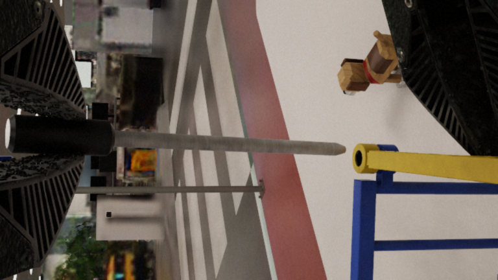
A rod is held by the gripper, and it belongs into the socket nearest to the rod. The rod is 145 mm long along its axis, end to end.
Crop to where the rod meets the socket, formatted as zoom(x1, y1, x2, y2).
zoom(280, 100, 390, 210)
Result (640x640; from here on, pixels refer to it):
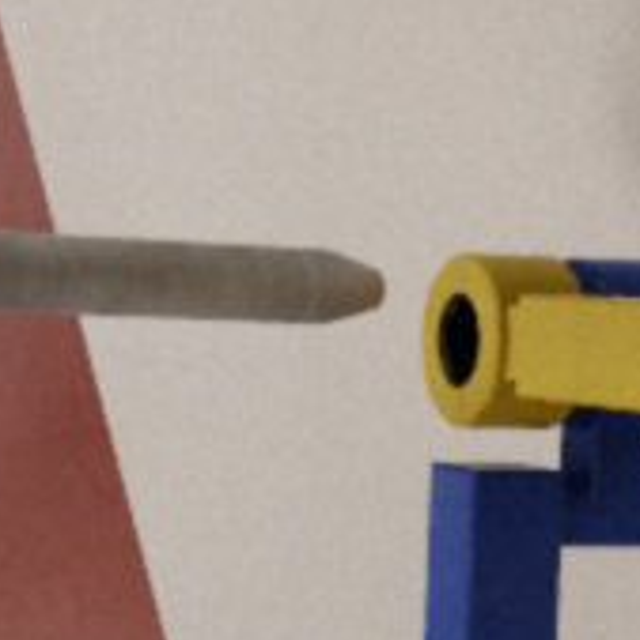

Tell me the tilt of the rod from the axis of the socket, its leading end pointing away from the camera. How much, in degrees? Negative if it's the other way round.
16

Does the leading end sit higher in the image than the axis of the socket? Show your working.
Leading end at (371,289), socket at (458,340)
Gap along the axis ≈ 7.6 mm
Pushed straight in, it lands at (458,291)
Its miss has a component of 48.5 px up in the image
Scale that way ≈ 12.47 px/mm
Offset = 48.5 / 12.47 = 3.9 mm
Final answer: Yes

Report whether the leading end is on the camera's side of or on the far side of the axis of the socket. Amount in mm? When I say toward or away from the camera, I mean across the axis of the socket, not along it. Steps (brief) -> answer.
Leading end at (371,289), socket at (458,340)
Gap along the axis ≈ 7.6 mm
Pushed straight in, it lands at (458,291)
Its miss has a component of 0.5 px away from the camera
Scale that way ≈ 5.56 px/mm
Offset = 0.5 / 5.56 = 0.1 mm
Final answer: 0.1 mm to the far side
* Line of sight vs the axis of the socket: 64°
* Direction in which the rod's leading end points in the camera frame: [0.86, 0.05, 0.52]
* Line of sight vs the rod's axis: 50°
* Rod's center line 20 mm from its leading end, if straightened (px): (133,282)
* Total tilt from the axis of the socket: 16°
